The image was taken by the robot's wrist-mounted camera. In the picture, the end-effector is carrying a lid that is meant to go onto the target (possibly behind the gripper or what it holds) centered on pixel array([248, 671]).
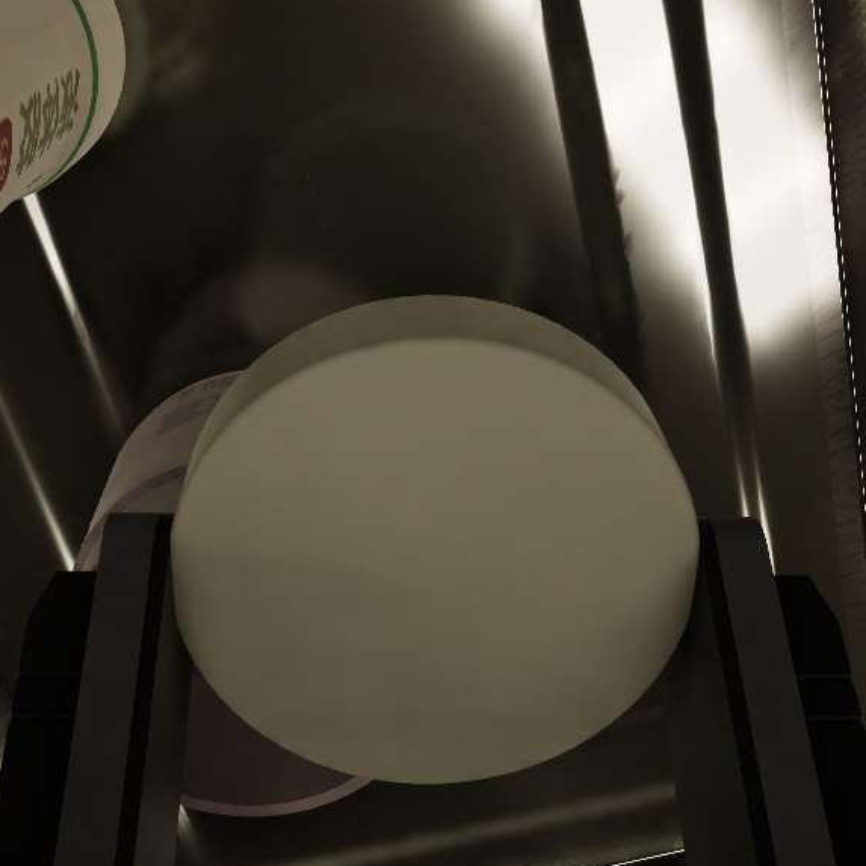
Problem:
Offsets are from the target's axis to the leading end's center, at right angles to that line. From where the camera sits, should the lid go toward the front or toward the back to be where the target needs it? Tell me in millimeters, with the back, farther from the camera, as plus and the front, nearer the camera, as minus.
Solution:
+23.7 mm
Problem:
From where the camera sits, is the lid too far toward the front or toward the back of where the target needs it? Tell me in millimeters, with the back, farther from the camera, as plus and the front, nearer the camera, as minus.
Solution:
-23.7 mm
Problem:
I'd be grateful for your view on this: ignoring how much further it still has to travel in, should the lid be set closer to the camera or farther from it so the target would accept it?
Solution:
farther
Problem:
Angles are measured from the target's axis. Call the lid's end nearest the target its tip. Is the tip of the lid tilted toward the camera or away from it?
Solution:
toward
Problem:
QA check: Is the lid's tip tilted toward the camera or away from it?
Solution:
The tip is tilted 2.2° toward the camera.
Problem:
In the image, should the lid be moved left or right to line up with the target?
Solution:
Left
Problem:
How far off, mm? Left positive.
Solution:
-20.2 mm
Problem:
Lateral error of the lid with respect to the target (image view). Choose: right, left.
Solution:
Right
